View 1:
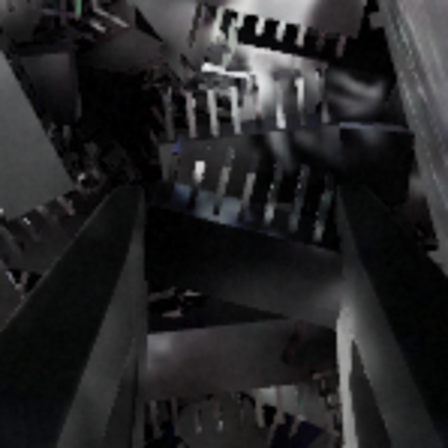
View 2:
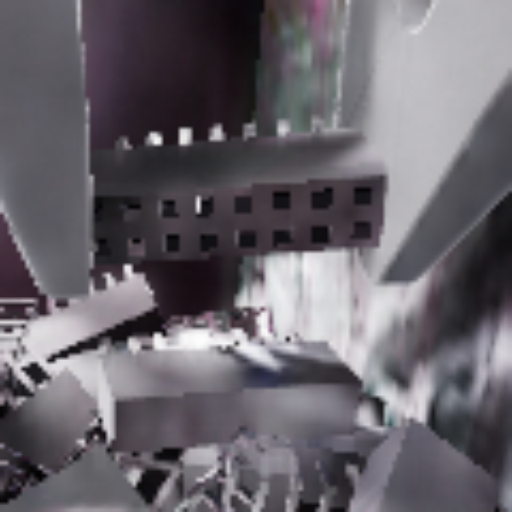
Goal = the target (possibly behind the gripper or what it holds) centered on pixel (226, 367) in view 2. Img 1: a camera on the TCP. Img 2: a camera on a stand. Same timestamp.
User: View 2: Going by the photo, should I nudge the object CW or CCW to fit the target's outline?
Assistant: Nudge it 18° CCW.

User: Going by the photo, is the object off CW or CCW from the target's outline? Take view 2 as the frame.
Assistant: It's off 18° CW.

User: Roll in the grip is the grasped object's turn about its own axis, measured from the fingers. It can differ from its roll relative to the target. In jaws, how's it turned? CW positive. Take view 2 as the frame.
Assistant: +12°

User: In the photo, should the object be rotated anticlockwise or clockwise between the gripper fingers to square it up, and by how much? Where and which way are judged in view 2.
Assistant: It should be rotated 12° anticlockwise between the fingers.

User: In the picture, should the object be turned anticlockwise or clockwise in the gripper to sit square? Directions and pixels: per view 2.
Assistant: anticlockwise

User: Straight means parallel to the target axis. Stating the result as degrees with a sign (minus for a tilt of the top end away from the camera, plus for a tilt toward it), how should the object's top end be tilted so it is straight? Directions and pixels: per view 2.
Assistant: -10°

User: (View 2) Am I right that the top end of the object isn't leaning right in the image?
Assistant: Yes
